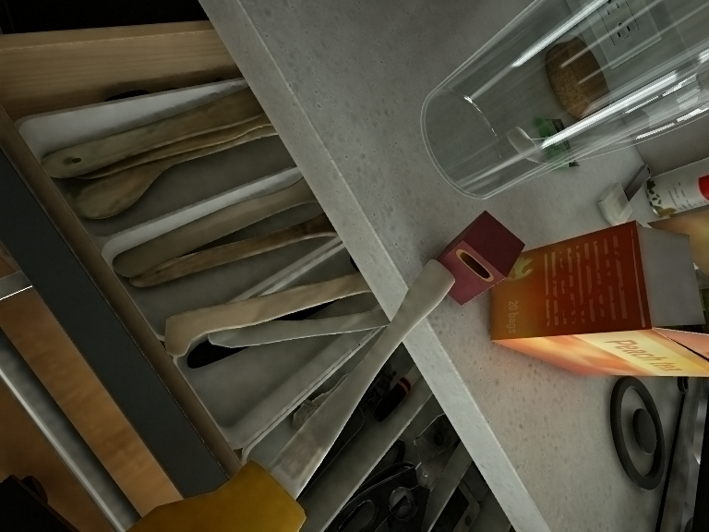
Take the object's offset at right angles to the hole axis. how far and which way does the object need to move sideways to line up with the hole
15 mm right
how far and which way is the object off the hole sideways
15 mm left
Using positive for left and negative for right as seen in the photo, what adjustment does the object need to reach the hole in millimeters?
-15 mm
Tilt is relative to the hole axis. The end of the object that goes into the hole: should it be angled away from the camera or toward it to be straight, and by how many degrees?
Toward the camera, 6°
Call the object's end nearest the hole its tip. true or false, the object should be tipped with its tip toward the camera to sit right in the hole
true
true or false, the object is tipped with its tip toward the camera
false
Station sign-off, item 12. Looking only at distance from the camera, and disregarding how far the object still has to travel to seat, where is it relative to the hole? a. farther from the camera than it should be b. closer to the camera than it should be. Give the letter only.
a
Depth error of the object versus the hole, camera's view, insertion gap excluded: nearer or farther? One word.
farther
